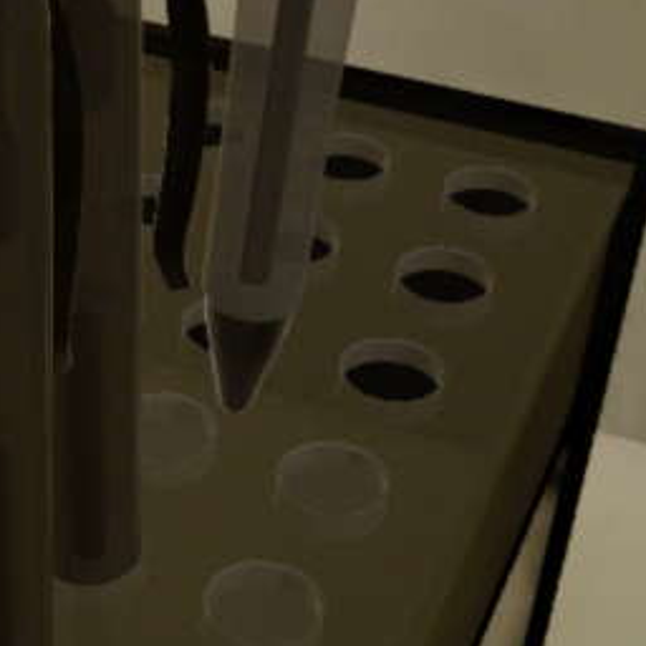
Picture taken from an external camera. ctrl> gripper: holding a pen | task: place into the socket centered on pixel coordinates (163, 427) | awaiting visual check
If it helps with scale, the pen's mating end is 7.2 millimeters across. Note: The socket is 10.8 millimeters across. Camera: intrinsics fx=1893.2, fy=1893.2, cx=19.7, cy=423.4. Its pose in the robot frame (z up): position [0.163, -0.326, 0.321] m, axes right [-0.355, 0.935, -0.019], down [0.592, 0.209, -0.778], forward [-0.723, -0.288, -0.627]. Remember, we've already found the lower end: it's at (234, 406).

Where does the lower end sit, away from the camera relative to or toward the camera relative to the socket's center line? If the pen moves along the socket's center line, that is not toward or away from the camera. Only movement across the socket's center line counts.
away
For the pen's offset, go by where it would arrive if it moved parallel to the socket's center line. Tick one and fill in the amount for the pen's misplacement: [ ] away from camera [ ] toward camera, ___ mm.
Away from camera, 3.2 mm
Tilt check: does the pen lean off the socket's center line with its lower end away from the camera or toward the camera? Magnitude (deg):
away, 0.4°
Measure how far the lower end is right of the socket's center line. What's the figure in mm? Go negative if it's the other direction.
7.5
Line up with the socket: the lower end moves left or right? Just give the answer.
left
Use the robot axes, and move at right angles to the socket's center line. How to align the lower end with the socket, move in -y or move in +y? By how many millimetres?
-y, 6.5 mm
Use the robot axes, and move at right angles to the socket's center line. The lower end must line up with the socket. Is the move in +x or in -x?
+x
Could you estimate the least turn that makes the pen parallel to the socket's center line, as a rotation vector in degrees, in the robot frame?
[4, 1, 0]
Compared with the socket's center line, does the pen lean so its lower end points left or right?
left
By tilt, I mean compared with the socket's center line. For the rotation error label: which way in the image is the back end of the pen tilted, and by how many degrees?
Right, 3.9°
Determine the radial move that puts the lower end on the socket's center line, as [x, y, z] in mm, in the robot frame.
[5.0, -6.5, 0.0]
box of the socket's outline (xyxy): [112, 396, 213, 460]
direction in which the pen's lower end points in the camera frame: [-0.05, 0.77, 0.64]
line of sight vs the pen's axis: 51.6°
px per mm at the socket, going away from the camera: 5.8
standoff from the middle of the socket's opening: 0.9 mm
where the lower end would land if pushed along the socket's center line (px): (233, 412)
